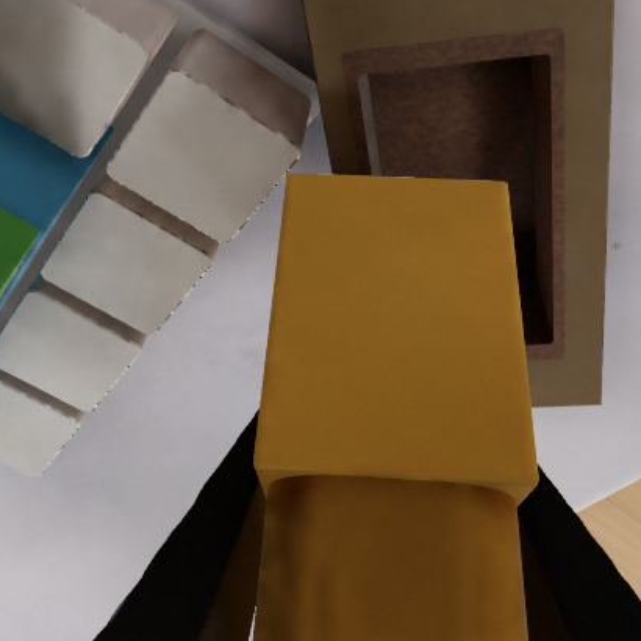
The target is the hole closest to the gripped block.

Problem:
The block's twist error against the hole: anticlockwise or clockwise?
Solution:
The twist error is clockwise.
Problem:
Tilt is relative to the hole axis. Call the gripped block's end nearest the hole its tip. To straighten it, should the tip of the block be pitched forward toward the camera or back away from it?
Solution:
The tip should be pitched back away from the camera.
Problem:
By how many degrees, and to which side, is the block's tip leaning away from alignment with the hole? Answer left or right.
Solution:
2 degrees, right
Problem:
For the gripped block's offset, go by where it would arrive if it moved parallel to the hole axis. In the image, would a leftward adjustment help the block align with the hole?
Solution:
No
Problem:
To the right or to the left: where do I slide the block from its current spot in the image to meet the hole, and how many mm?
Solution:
To the right, 14.3 mm
